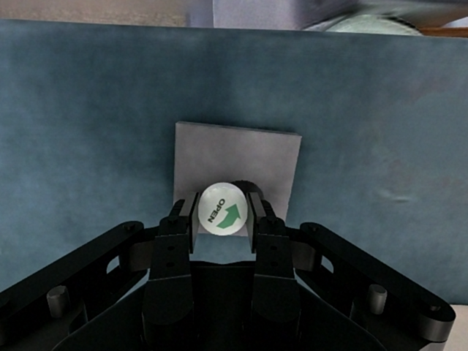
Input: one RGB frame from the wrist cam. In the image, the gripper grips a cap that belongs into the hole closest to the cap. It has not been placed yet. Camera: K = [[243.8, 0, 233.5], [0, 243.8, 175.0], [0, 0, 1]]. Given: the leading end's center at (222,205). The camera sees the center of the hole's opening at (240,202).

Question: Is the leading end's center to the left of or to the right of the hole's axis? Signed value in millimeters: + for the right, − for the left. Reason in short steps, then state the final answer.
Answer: Leading end at (222,205), hole at (240,202)
Gap along the axis ≈ 3.7 mm
Pushed straight in, it lands at (223,203)
Its miss has a component of 18.0 px to the left
Scale that way ≈ 1.44 px/mm
Offset = 18.0 / 1.44 = 12.5 mm
Answer: -12.5
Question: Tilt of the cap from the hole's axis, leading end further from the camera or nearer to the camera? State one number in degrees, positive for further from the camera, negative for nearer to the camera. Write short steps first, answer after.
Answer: Leading end at (222,205)
10 mm back along its center line: (222,210)
If it were straight, that would be at (222,212)
The difference has a component of 2.1 px nearer to the camera
At about 1.41 px/mm, that's 2.1 / 1.41 = 1.5 mm
Its rear end leans asin(1.5 / 10) = 9° that way, so its leading end points further from the camera
Answer: 9
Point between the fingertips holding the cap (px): (222,210)
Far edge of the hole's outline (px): (242,223)
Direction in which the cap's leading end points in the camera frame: [-0.04, -0.18, 0.98]
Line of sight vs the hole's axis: 25°
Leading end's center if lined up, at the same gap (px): (241,204)
